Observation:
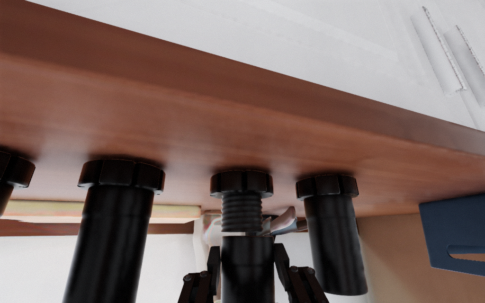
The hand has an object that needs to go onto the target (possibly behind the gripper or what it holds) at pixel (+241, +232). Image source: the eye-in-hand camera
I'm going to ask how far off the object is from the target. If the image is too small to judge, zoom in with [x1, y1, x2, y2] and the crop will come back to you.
[200, 193, 310, 303]
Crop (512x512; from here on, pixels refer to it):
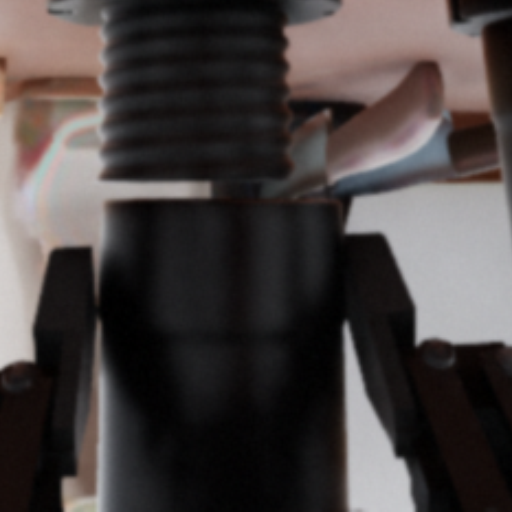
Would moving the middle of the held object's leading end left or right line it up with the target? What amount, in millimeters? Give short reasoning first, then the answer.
Leading end at (221, 199), target at (193, 182)
Gap along the axis ≈ 3.0 mm
Pushed straight on, it lands at (221, 181)
Its miss has a component of 27.6 px right
Scale that way ≈ 5.54 px/mm
Offset = 27.6 / 5.54 = 5.0 mm
Answer: left, 5.0 mm
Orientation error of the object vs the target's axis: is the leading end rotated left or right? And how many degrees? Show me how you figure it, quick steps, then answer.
Leading end at (221, 199)
30 mm back along its center line: (222, 391)
If it were straight, that would be at (225, 391)
The difference has a component of 2.6 px left
At about 5.9 px/mm, that's 2.6 / 5.9 = 0.4 mm
Its rear end leans asin(0.4 / 30) = 1° that way, so its leading end points right
Answer: right, 1°
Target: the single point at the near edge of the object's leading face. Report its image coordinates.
(223, 201)
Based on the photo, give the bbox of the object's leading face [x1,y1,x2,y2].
[102, 198, 341, 201]
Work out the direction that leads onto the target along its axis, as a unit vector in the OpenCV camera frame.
[-0.01, -0.93, 0.37]
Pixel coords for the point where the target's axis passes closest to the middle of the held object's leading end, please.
(193, 200)
